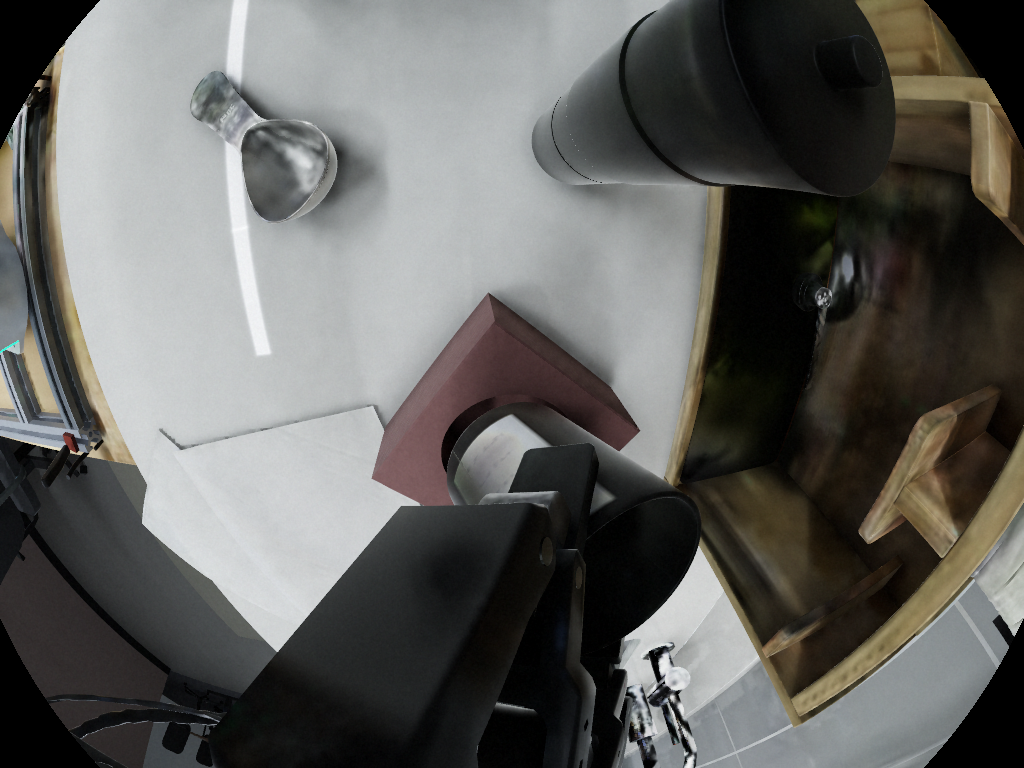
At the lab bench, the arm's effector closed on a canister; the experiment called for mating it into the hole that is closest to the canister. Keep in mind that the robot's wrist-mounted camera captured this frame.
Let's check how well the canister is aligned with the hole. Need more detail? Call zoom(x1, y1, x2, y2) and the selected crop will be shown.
zoom(350, 340, 710, 700)
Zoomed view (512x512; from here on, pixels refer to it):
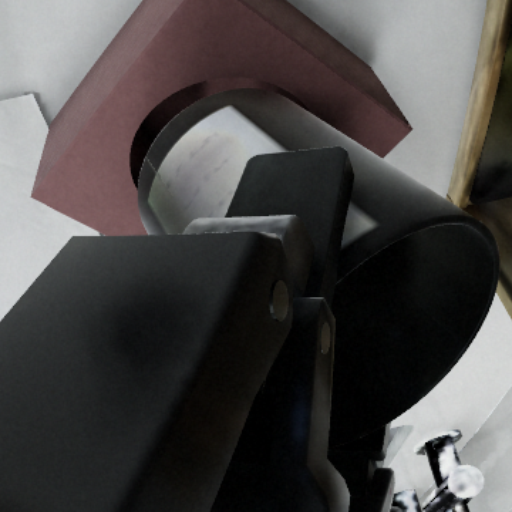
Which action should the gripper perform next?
Swing the canister's back end 18.3° to the left and 8.0° further from the camera, pivoting on its leading end. Shift the canister 1.2 mm further from the camera. Then slide it straight in.
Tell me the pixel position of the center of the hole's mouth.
(227, 162)
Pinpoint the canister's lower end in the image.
(230, 178)
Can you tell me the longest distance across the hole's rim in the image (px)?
193
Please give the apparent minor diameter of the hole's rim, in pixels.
151
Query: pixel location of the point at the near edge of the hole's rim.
(212, 79)
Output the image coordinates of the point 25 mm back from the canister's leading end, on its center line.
(265, 217)
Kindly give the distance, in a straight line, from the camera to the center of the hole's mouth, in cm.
18.6 cm
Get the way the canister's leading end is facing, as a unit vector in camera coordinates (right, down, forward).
[-0.40, -0.27, 0.88]
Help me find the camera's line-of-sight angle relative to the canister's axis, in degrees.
36.6
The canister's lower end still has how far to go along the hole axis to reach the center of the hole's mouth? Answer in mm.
10.2 mm
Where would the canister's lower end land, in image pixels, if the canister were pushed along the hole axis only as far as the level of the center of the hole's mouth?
(227, 159)
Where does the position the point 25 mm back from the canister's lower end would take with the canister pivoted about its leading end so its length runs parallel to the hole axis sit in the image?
(240, 234)
